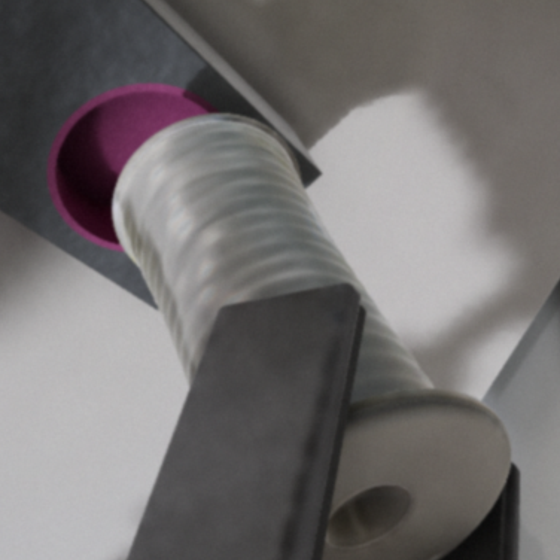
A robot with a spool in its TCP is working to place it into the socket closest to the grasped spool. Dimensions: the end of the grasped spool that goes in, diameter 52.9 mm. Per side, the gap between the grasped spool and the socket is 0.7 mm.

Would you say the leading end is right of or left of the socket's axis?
Right
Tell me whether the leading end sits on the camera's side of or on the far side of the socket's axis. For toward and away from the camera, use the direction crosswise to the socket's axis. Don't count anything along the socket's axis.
Camera's side
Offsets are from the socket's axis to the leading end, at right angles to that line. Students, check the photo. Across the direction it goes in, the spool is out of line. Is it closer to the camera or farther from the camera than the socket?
Closer
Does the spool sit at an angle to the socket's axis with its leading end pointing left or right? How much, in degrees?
3 degrees left
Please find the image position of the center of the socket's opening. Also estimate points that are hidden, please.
[147, 174]
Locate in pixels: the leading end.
[209, 202]
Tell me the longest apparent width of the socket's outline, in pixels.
178
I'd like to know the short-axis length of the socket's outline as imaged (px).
153
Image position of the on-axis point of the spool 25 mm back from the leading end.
[234, 252]
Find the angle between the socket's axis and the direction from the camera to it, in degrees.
30
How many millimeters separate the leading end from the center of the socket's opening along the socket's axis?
31.4 mm
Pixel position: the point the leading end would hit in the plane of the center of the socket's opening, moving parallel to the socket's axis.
[187, 149]
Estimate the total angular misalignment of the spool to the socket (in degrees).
3
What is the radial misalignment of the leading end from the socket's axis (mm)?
14.7
